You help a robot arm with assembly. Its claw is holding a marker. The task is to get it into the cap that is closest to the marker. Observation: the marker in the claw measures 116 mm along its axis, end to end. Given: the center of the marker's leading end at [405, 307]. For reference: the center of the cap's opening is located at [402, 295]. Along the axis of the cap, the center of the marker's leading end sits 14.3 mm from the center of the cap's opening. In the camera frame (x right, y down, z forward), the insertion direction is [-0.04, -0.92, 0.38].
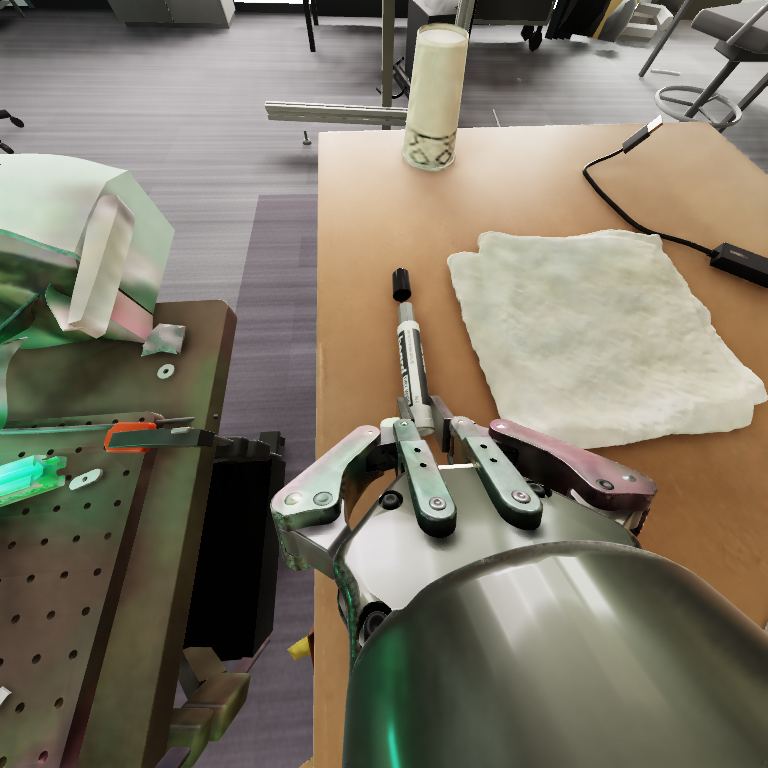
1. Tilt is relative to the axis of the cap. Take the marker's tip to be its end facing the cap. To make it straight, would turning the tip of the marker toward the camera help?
Yes

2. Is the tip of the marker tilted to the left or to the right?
The tip is tilted to the left.
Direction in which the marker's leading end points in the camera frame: [-0.05, -0.86, 0.50]
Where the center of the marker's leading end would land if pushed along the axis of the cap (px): [404, 295]
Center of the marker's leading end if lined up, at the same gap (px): [403, 307]
